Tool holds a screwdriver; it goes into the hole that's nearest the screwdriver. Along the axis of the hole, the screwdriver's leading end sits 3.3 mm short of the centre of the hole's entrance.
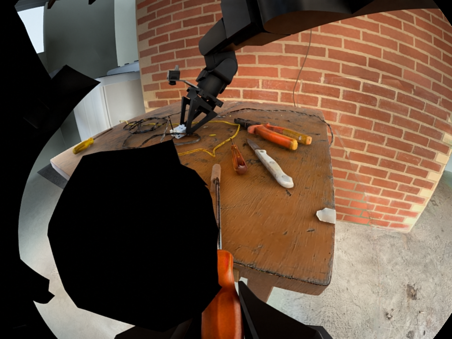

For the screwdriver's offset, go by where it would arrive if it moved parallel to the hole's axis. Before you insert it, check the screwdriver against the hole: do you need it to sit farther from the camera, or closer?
Farther

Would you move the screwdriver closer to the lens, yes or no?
No

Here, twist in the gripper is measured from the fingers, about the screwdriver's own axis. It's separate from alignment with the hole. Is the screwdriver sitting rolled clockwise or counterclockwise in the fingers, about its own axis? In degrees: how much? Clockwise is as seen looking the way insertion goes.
Can't tell exactly from this view: somewhere between 83° clockwise and 18° clockwise. A closer look or another angle would help.

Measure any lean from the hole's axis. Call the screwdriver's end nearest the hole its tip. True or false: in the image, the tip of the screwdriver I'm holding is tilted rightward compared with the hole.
False

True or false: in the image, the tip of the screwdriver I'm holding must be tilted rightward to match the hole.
True

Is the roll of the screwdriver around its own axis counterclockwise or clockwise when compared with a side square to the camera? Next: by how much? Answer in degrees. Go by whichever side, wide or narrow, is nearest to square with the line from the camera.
Unclear from this view: somewhere between 67° clockwise and 1° clockwise. A closer look or another angle would help.
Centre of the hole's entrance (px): [215, 181]
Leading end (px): [217, 177]
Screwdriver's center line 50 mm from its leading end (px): [217, 205]
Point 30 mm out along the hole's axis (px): [213, 197]
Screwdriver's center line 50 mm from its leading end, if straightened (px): [214, 205]
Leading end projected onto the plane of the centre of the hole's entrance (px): [217, 175]
